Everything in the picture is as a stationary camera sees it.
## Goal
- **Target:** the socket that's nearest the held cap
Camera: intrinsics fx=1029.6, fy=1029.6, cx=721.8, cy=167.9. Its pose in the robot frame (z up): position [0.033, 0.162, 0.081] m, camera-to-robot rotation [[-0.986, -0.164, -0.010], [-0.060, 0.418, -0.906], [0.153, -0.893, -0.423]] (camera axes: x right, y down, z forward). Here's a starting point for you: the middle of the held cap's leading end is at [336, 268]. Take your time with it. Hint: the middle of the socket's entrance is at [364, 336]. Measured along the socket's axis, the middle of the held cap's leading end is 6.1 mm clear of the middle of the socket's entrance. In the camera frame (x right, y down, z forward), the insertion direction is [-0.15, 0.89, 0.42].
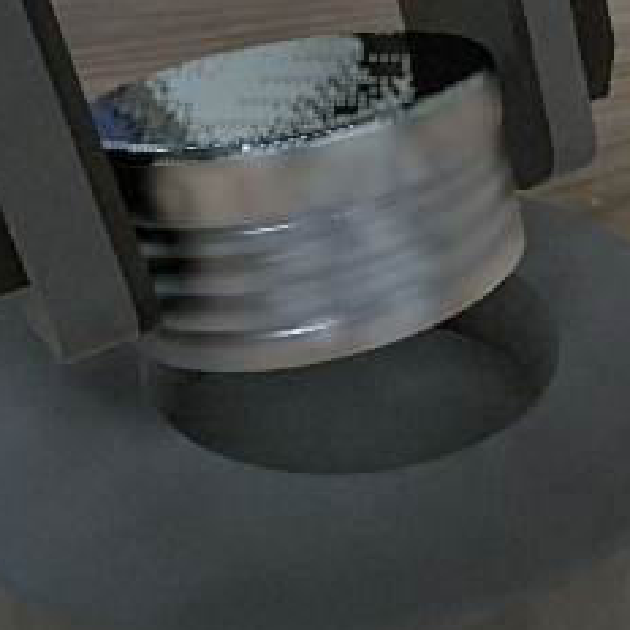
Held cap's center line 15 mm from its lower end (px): [298, 116]
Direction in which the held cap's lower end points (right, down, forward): [0.08, 0.93, 0.36]
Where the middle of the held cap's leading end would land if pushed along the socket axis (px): [336, 322]
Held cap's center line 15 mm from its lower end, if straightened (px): [335, 122]
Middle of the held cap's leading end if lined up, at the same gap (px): [364, 282]

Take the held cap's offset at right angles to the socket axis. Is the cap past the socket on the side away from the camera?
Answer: Yes

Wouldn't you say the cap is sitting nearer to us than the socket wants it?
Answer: No

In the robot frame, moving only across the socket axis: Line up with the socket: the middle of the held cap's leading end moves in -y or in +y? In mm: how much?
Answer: +y, 1.5 mm

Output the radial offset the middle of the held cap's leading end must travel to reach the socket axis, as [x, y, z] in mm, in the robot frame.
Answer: [-3.2, 1.5, 0.0]

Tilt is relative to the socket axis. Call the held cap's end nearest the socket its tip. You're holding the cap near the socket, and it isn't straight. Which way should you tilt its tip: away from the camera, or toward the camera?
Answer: away

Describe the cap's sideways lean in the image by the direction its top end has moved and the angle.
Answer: Left, 12°

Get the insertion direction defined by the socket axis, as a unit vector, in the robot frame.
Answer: [0.00, 0.00, -1.00]
